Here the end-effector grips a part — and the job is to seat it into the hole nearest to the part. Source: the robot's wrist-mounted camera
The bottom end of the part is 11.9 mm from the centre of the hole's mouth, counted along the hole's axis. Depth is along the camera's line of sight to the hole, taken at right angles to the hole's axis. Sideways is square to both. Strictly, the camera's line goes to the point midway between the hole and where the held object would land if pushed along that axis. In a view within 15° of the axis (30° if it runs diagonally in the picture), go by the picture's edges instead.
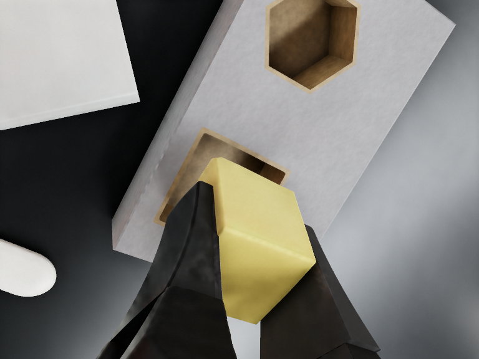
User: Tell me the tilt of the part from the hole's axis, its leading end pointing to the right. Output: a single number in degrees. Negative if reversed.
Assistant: 13
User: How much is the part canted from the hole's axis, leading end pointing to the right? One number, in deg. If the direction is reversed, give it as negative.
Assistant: 13
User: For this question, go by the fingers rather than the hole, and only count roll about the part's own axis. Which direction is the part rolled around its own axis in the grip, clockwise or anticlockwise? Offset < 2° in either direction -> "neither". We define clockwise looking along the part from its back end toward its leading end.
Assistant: neither
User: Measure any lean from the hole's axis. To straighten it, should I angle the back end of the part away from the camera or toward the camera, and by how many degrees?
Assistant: Toward the camera, 10 degrees
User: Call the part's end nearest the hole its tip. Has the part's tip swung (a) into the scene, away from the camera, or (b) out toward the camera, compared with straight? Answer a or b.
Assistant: b
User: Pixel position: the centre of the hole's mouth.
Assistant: (223, 196)
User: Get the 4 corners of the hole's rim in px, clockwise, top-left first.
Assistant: (204, 132), (287, 172), (240, 252), (156, 221)
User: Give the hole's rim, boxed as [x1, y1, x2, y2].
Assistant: [156, 132, 287, 252]
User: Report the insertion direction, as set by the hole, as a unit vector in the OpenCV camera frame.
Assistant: [-0.26, -0.37, 0.89]
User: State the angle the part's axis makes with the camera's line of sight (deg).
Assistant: 40
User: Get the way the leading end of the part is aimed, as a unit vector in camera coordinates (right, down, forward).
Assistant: [-0.12, -0.59, 0.80]
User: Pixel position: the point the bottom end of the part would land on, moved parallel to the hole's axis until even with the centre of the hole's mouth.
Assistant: (223, 194)
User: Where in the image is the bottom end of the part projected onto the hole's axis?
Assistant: (230, 209)
